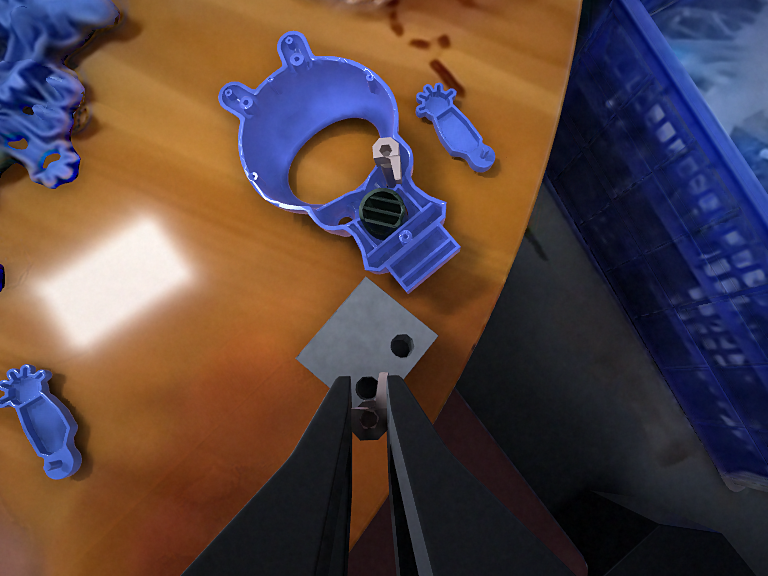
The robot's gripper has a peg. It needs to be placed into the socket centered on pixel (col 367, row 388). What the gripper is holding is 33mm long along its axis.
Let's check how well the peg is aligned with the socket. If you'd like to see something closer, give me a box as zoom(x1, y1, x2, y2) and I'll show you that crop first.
zoom(290, 350, 400, 460)
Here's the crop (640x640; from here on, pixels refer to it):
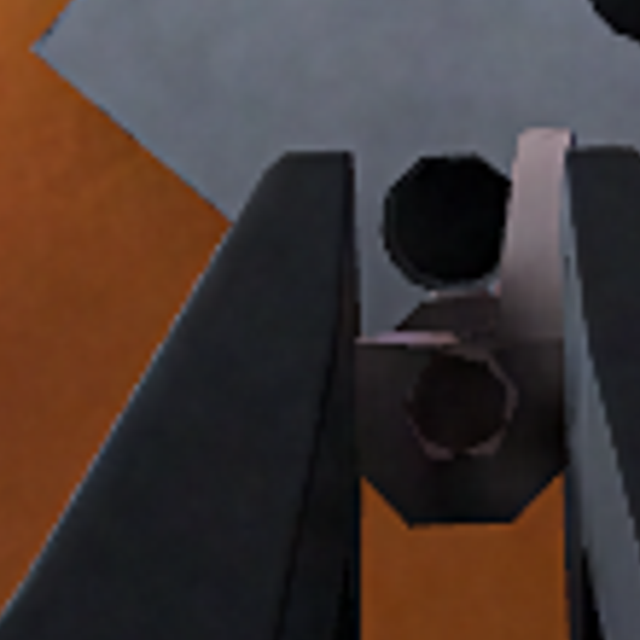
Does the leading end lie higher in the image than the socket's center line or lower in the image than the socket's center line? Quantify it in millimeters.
Lower, 6 mm
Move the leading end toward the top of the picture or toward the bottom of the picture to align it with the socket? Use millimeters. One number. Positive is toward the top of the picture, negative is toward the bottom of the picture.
6
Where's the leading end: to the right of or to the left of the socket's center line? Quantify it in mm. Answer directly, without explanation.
Right, 1 mm
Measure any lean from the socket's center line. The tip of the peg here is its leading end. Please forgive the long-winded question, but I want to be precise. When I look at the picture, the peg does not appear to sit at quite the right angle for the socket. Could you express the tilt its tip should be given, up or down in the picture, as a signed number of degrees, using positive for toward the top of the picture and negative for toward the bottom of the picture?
+2°
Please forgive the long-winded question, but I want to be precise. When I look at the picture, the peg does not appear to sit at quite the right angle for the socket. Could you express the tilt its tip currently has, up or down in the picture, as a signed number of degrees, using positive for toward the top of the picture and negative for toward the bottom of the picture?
-2°
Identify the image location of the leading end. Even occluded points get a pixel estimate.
(461, 351)
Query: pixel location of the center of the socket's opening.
(452, 222)
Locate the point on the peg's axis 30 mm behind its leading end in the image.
(461, 373)
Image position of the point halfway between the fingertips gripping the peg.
(459, 264)
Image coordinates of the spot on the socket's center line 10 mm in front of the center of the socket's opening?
(450, 224)
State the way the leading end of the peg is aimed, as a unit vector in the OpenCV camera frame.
[-0.03, 0.23, 0.97]
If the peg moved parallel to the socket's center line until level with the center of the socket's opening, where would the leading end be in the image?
(462, 346)
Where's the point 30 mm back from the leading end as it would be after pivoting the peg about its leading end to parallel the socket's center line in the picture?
(454, 394)
